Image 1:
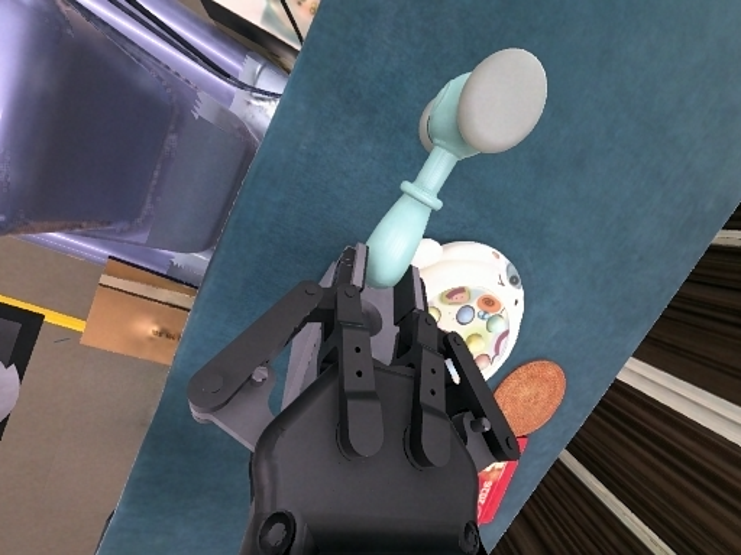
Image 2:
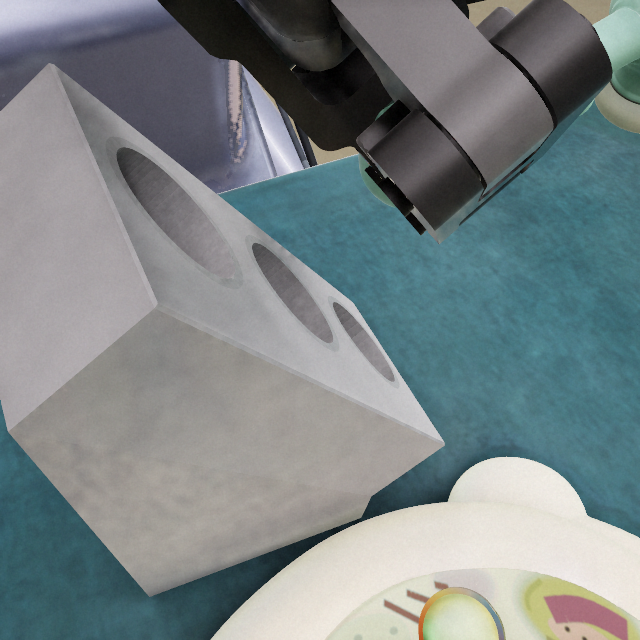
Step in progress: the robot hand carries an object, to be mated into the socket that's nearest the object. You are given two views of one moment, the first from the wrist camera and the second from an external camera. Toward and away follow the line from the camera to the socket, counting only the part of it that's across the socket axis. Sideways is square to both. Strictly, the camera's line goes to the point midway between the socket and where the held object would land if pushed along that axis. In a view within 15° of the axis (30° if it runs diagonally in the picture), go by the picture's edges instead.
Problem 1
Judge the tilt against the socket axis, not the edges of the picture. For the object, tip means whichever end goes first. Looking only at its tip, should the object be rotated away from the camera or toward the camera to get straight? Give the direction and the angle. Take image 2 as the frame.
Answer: Away from the camera, 17°
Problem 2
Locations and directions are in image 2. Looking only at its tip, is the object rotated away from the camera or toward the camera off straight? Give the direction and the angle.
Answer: Toward the camera, 17°
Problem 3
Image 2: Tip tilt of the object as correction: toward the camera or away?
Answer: As correction, the tip should be tilted 17° away from the camera.
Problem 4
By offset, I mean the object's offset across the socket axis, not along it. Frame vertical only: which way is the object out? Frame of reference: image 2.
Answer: Toward the top
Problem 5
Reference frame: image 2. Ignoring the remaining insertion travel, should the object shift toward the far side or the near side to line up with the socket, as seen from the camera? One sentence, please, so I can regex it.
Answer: It should shift toward the near side.
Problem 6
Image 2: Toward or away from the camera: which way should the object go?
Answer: Toward the camera
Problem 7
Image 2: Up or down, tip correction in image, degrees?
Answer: Down 10°
